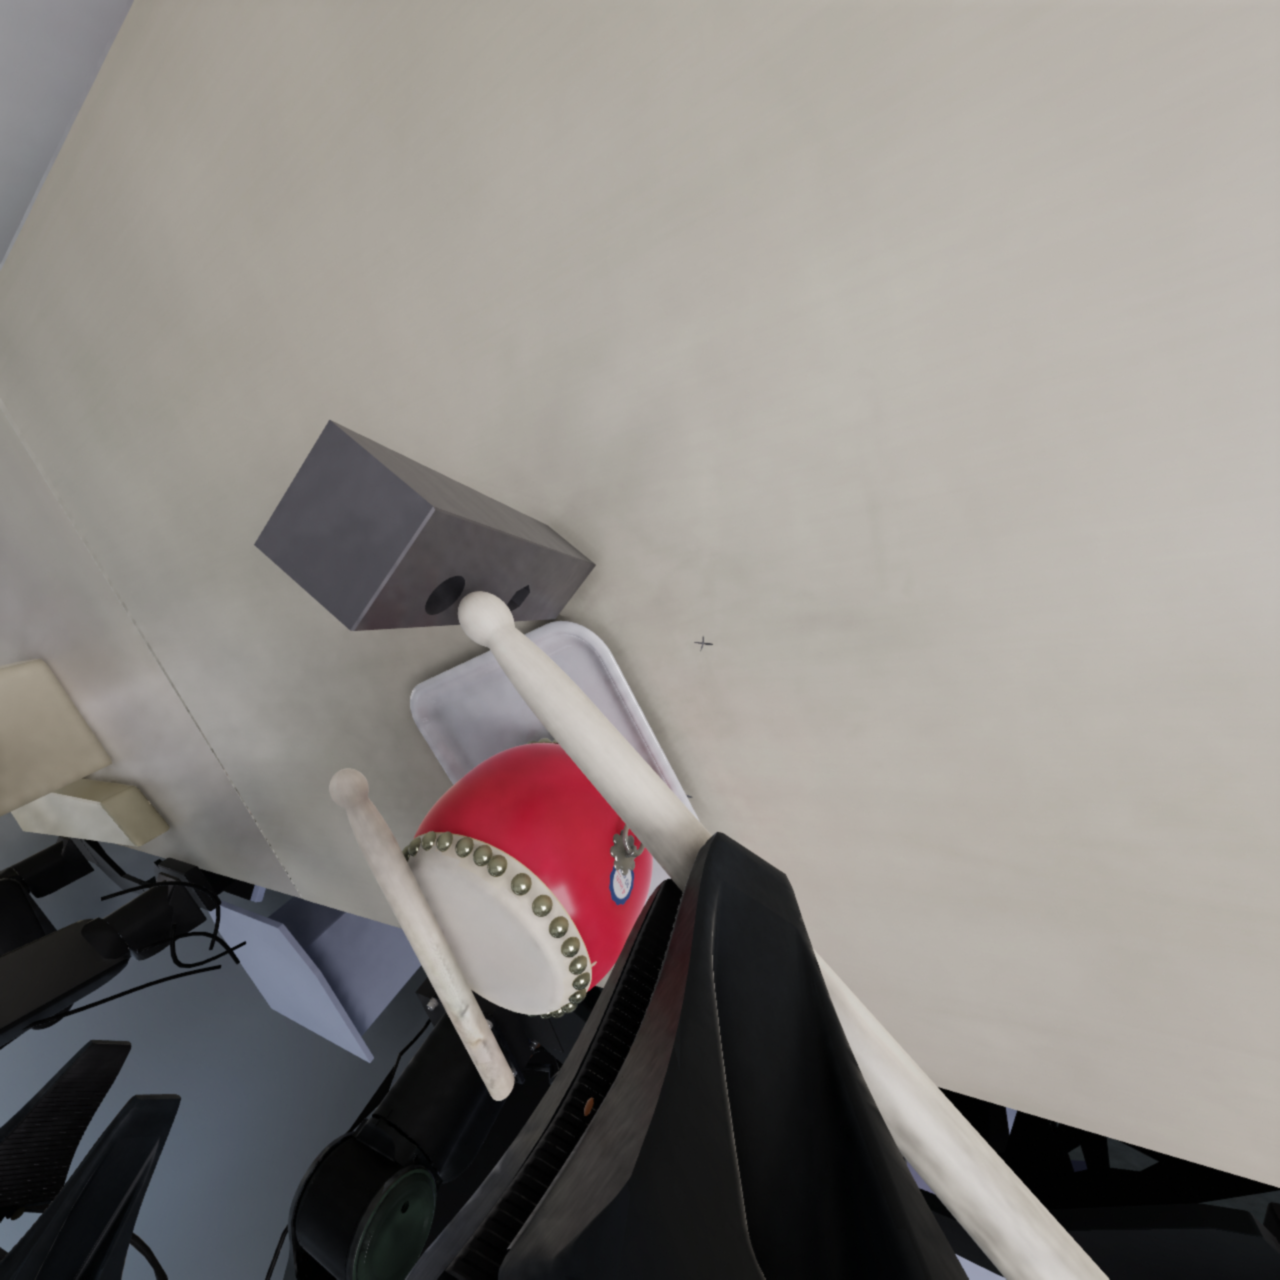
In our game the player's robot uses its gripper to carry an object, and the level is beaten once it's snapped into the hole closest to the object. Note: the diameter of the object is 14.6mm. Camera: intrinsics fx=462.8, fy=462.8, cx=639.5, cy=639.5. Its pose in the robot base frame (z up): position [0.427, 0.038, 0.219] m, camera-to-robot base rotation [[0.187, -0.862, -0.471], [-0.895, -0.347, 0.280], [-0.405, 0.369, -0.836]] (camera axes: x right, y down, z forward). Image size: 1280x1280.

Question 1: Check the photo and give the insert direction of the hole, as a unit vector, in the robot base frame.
[0.36, 0.93, 0.00]

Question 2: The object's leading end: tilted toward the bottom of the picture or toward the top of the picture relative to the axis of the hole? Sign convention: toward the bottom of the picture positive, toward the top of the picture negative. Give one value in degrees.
-7

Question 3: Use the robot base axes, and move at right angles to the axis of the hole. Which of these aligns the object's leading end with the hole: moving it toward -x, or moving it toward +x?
-x

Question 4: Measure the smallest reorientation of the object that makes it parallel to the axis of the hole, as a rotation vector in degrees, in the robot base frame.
[12, -5, -2]

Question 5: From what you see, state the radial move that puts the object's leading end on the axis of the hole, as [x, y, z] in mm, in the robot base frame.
[-2.7, 1.0, 2.5]

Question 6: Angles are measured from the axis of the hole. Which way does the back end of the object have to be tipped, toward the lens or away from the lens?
Away from the lens

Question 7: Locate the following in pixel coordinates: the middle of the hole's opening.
(445, 595)

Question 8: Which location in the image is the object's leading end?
(468, 598)

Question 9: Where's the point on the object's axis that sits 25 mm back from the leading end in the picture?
(516, 653)

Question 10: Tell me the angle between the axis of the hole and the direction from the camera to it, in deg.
64

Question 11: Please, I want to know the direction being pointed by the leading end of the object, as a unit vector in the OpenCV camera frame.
[-0.67, -0.68, 0.29]

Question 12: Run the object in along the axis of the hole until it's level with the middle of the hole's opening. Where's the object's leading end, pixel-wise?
(454, 586)

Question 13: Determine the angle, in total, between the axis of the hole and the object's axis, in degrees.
13
